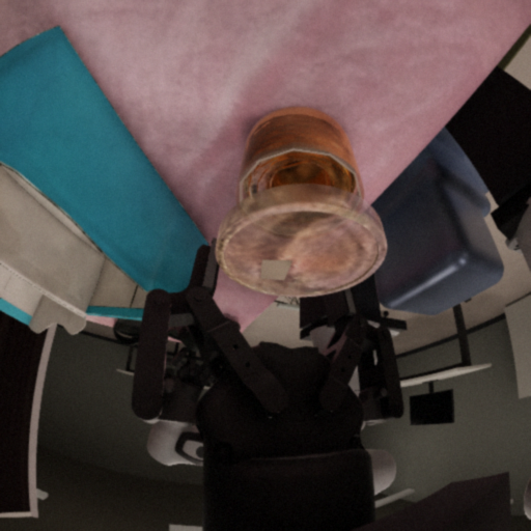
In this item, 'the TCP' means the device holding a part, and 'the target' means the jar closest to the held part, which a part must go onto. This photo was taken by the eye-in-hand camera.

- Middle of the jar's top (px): (300, 200)
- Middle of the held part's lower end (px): (301, 245)
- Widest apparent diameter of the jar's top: 121 px
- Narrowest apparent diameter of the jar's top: 86 px
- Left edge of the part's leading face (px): (221, 249)
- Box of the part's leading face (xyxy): [217, 183, 382, 282]
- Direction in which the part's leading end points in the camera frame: [0.04, -0.86, 0.50]
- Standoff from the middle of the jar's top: 41.0 mm
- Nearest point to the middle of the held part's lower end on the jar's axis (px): (301, 252)
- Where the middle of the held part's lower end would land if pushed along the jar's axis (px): (299, 192)
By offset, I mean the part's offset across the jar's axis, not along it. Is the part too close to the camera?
Yes.
